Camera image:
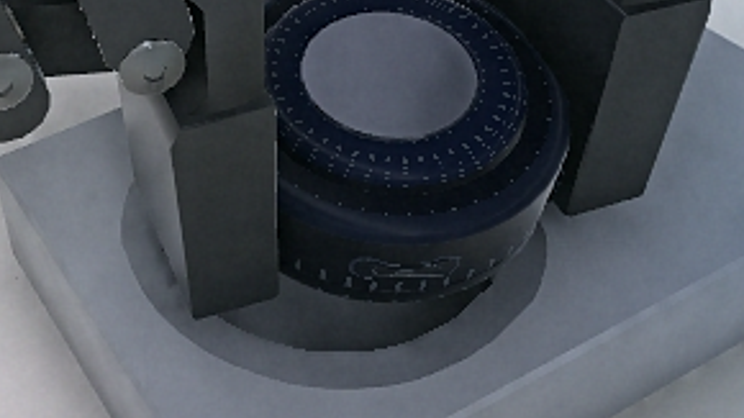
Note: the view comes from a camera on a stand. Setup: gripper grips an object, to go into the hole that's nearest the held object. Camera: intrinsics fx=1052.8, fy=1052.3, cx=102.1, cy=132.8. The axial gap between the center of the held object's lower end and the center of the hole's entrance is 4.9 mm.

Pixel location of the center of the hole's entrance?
(324, 208)
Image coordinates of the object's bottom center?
(368, 155)
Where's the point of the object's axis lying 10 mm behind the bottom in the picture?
(383, 81)
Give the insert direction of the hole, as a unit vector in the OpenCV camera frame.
[0.10, 0.74, 0.66]
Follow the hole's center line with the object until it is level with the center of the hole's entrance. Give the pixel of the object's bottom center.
(365, 193)
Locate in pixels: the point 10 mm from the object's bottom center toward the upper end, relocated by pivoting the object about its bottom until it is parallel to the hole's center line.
(375, 68)
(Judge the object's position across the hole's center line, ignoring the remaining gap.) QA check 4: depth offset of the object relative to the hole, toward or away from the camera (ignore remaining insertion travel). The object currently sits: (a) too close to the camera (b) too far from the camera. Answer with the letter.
b
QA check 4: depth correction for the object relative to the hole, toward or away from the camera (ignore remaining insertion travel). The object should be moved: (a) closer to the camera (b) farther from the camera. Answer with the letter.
a
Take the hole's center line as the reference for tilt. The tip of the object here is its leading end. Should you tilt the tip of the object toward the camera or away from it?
toward
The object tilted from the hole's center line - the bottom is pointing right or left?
Left
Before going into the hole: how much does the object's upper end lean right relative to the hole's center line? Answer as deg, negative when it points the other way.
+4
